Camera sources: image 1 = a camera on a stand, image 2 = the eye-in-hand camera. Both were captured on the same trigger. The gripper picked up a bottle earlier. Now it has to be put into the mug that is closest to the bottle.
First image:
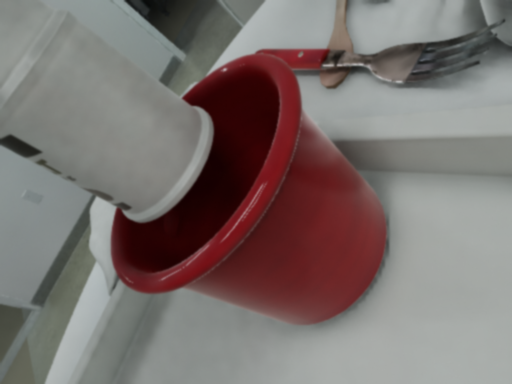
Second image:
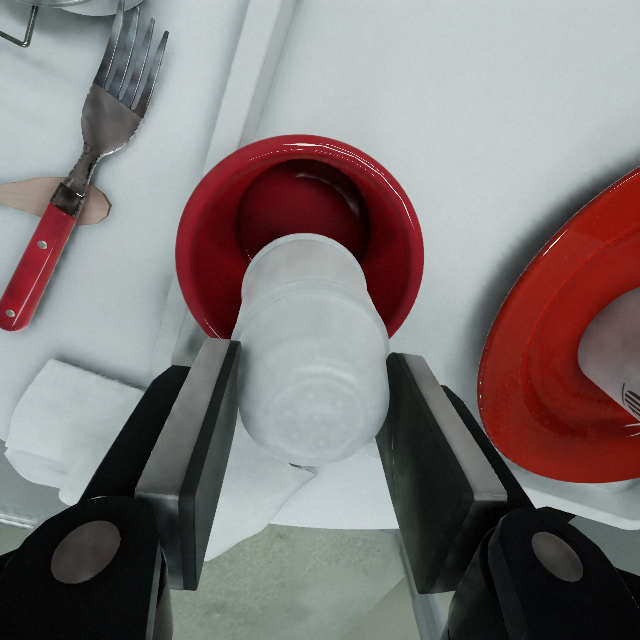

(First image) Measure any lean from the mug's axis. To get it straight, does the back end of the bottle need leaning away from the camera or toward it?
Away from the camera
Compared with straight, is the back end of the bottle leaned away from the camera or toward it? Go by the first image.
Toward the camera
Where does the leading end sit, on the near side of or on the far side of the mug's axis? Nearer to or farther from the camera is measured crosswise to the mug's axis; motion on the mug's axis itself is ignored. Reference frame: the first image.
far side
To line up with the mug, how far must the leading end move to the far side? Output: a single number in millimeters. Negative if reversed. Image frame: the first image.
-5
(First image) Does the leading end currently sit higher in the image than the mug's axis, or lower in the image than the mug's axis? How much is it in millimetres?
lower, 5 mm
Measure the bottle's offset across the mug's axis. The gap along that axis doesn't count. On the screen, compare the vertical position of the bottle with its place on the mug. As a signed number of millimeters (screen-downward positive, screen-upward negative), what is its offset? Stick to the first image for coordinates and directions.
+5 mm
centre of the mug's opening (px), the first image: [187, 157]
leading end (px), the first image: [167, 163]
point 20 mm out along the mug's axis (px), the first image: [136, 125]
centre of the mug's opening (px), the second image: [300, 274]
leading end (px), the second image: [304, 295]
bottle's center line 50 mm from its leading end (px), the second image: [311, 363]
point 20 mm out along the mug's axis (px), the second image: [301, 294]
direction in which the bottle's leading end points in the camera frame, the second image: [-0.07, -0.39, 0.92]
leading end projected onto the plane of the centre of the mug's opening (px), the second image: [304, 292]
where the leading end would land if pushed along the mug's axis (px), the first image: [174, 167]
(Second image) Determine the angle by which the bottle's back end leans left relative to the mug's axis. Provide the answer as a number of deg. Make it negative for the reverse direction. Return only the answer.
-1
